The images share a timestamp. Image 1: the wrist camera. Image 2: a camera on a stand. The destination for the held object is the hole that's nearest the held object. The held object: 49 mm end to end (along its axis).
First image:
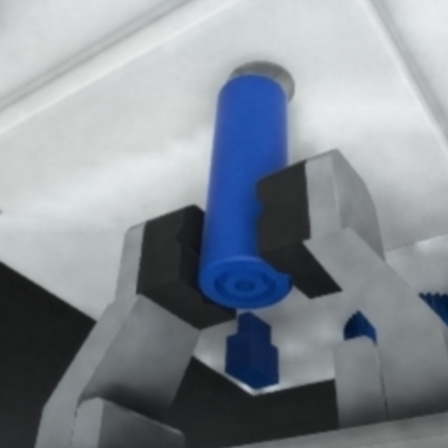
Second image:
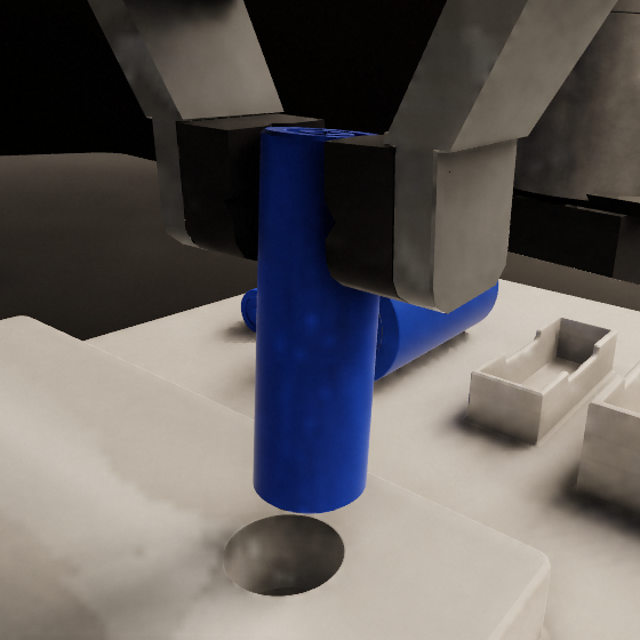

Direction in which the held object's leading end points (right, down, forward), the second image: [-0.08, 0.96, 0.26]
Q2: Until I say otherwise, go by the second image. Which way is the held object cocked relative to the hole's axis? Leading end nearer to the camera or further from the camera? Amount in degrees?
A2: Nearer, 1.1°
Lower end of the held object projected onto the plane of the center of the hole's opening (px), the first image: [252, 76]
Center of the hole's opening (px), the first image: [260, 89]
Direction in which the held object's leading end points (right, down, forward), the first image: [0.06, -0.71, 0.70]
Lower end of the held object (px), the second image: [310, 481]
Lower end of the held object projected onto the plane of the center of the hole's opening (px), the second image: [309, 537]
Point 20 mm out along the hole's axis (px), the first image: [259, 147]
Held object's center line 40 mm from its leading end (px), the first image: [246, 242]
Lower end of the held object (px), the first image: [252, 101]
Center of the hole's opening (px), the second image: [284, 551]
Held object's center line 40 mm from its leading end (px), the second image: [323, 205]
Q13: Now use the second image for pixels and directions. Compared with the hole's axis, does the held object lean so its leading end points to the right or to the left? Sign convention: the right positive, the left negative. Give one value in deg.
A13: -1.3
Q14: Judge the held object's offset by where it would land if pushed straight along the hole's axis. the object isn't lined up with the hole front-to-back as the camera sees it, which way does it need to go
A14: forward, toward the camera
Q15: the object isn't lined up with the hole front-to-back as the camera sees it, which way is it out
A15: back, away from the camera
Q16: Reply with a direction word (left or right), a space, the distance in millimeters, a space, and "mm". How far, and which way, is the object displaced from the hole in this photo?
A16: right 3.5 mm
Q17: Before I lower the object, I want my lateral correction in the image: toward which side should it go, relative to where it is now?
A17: The left.
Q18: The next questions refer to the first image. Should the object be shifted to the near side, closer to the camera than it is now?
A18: No
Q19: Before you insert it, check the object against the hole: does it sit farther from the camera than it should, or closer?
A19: Closer
